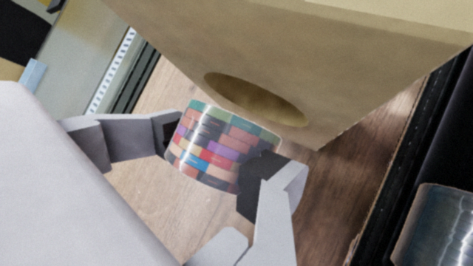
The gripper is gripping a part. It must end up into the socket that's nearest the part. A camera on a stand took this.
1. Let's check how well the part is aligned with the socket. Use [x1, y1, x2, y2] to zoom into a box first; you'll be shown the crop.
[160, 10, 400, 250]
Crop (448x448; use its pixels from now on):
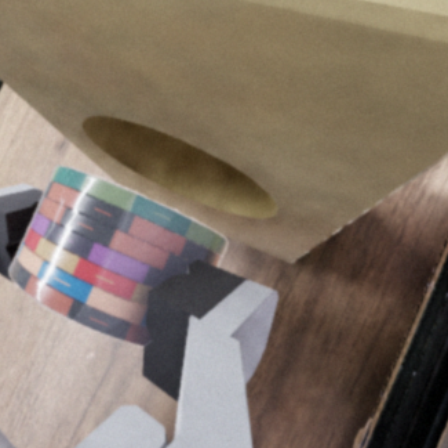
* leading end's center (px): [143, 202]
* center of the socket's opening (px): [177, 173]
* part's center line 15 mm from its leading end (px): [116, 264]
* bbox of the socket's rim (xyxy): [82, 116, 277, 218]
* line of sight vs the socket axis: 77°
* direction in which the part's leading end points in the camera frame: [0.40, -0.92, 0.01]
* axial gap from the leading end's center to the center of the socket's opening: 7.6 mm
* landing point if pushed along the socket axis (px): [158, 172]
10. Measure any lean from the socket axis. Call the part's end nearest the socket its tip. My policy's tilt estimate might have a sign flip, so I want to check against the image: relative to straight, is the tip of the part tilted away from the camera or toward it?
The tip is tilted toward the camera.
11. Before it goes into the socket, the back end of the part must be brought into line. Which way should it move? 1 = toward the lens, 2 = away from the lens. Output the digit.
1
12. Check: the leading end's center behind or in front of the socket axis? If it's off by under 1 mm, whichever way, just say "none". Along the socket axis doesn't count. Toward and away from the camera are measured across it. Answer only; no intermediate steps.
behind
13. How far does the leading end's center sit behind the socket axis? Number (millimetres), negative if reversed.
6.8
